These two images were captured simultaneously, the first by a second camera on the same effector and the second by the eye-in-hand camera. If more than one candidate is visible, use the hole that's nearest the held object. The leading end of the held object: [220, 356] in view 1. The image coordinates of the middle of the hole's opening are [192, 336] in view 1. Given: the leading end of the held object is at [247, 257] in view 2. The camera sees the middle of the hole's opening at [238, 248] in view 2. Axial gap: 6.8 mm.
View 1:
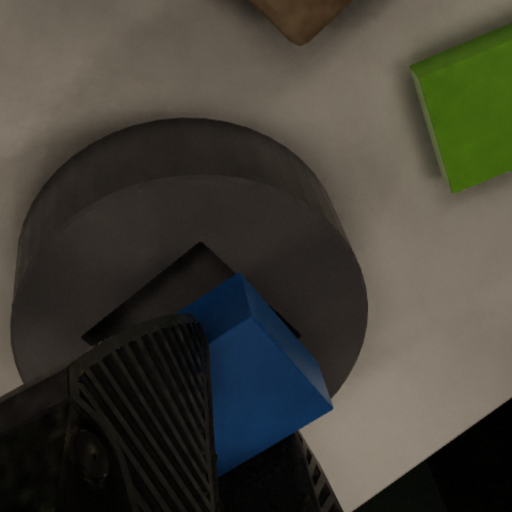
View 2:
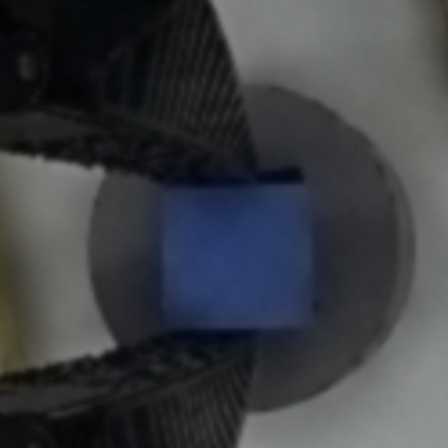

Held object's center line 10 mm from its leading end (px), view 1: [228, 396]
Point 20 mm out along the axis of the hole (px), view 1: [205, 414]

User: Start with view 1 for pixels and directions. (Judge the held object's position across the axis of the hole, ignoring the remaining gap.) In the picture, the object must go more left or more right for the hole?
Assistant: More left

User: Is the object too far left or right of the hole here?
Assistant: right

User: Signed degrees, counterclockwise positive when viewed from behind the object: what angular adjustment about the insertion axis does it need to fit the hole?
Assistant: +6

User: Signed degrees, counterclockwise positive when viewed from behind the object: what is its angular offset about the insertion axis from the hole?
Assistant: -6
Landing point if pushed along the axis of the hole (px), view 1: [215, 332]

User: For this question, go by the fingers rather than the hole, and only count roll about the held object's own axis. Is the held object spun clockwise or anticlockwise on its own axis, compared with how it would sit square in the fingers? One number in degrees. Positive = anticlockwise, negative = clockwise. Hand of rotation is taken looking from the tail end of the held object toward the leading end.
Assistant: 1

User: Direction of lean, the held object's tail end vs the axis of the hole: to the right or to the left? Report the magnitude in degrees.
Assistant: Right, 1°
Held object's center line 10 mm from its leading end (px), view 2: [232, 257]
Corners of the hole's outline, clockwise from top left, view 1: [79, 337], [200, 240], [302, 335], [185, 420]
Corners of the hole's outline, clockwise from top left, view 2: [162, 185], [300, 165], [317, 313], [178, 330]
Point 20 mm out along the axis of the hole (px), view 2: [206, 247]

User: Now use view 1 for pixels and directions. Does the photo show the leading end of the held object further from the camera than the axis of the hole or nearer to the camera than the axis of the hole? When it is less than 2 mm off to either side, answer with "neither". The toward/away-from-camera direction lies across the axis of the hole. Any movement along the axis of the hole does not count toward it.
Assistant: neither
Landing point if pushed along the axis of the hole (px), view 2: [256, 257]

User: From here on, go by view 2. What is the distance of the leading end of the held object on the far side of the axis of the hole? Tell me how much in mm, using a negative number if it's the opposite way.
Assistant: -4

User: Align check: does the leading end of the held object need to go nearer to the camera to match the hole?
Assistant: No
